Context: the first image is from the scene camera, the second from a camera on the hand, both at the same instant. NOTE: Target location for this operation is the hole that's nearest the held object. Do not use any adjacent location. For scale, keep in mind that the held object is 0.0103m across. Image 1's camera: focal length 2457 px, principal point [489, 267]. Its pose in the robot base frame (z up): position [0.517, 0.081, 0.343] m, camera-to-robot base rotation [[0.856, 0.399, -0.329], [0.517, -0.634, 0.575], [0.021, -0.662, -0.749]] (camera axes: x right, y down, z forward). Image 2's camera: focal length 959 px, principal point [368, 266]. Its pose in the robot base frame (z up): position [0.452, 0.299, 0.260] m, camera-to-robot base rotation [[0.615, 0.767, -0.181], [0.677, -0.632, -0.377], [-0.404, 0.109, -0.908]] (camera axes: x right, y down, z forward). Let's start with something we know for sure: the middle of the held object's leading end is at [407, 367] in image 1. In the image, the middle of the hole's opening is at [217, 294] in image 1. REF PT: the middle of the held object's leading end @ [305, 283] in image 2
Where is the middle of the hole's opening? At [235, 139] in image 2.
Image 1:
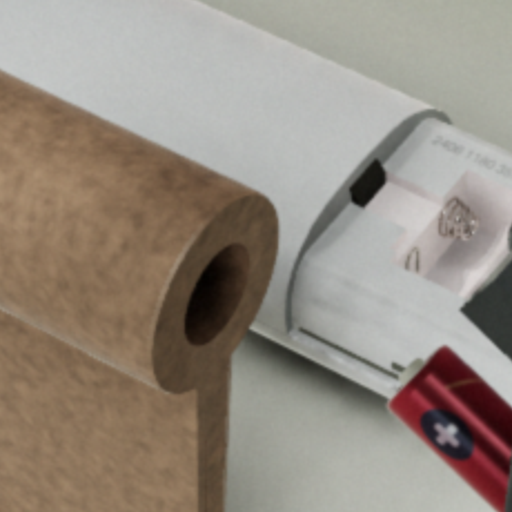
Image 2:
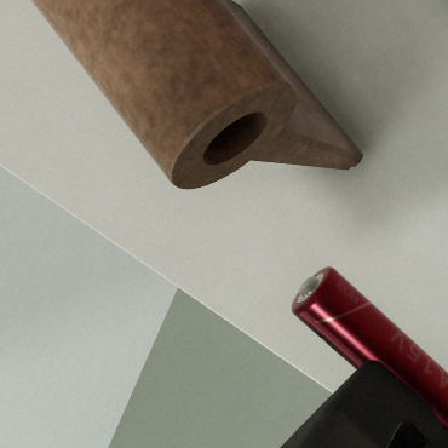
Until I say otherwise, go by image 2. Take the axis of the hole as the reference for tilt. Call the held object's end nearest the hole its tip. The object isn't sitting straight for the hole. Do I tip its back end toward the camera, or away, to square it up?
Toward

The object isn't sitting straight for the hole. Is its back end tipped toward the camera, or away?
Away
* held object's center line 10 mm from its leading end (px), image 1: [469, 426]

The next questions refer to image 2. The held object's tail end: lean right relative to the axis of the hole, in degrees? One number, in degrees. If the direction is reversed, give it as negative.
9

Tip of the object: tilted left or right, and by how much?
Left by 9°
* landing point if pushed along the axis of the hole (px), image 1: [199, 265]

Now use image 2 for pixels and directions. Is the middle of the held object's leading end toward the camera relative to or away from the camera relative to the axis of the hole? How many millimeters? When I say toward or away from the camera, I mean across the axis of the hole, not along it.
6.1 mm toward
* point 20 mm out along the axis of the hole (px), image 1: [354, 361]
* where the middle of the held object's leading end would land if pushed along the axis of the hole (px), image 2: [200, 149]
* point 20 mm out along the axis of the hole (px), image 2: [304, 225]

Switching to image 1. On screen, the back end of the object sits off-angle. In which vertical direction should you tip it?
Up

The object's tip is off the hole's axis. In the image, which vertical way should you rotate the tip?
Down
